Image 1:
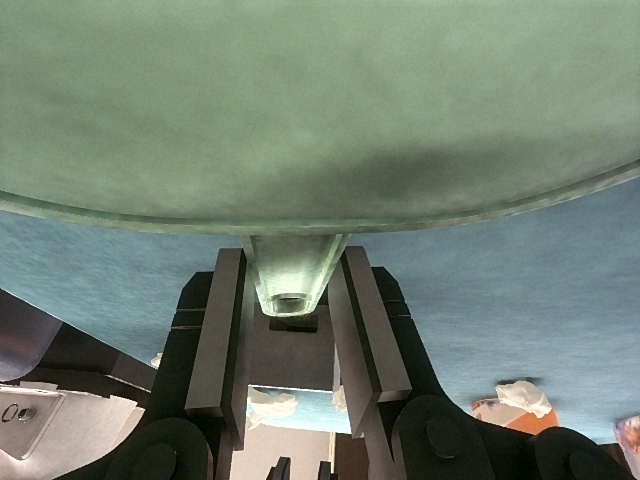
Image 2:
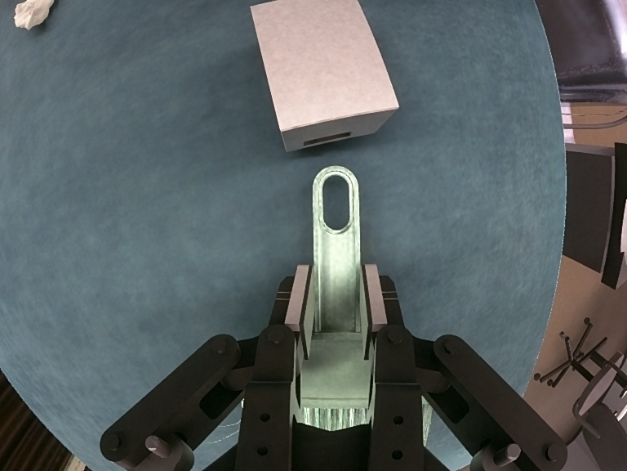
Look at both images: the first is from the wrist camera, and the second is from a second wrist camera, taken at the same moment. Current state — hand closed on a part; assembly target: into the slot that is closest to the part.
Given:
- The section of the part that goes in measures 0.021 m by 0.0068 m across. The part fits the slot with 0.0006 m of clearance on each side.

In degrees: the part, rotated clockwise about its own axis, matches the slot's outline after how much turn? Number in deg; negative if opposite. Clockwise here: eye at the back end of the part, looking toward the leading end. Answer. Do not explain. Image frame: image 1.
8
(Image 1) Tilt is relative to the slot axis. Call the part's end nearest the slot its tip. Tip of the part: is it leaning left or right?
Left.
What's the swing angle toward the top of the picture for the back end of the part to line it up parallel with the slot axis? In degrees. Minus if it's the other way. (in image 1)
-1
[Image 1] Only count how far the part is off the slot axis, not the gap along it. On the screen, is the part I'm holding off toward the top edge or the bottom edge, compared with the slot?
top
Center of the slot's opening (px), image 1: (293, 322)
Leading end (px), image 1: (288, 308)
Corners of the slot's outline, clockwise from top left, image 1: (270, 312), (318, 314), (317, 333), (268, 330)
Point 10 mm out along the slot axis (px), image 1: (289, 318)
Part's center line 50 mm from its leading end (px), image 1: (292, 267)
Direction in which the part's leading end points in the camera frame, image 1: [-0.12, 0.43, 0.90]
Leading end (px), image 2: (334, 166)
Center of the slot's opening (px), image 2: (327, 138)
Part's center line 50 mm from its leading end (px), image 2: (337, 274)
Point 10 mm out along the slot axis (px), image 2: (333, 159)
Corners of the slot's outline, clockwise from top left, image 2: (303, 141), (353, 131), (350, 135), (303, 146)
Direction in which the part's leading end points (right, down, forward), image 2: [-0.03, -0.99, -0.12]
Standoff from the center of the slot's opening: 12.6 mm
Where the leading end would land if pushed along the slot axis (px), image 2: (328, 140)
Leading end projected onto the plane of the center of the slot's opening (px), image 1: (293, 314)
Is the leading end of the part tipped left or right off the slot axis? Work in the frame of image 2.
Right
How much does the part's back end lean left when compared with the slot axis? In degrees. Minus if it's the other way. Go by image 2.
13
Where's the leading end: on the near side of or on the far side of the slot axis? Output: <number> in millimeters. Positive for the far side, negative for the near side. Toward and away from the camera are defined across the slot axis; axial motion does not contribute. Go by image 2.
3.5
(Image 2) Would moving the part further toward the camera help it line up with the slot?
Yes
